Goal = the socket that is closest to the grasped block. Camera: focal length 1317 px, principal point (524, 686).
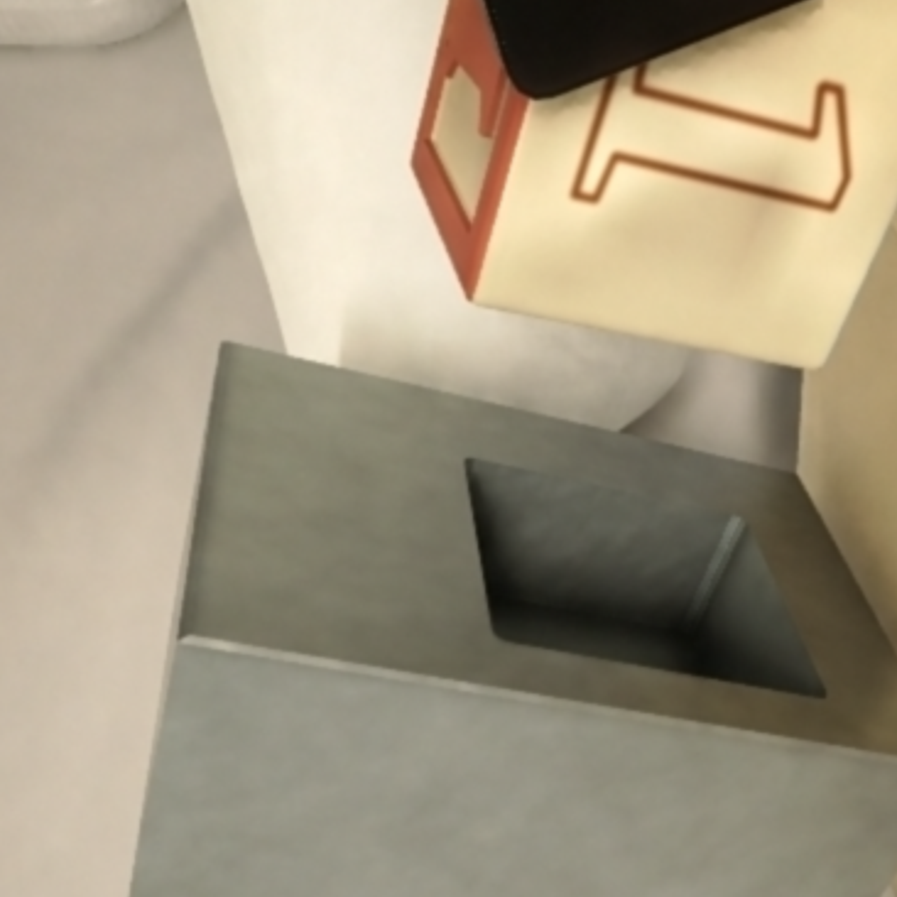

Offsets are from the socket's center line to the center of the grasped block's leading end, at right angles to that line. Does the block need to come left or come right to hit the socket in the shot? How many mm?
Right, 13.2 mm

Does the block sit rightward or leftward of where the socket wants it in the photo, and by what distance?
Leftward, 13.2 mm

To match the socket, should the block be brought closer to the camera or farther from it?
Farther

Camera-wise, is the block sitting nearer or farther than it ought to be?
nearer

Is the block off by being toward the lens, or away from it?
Toward the lens, 15.0 mm.
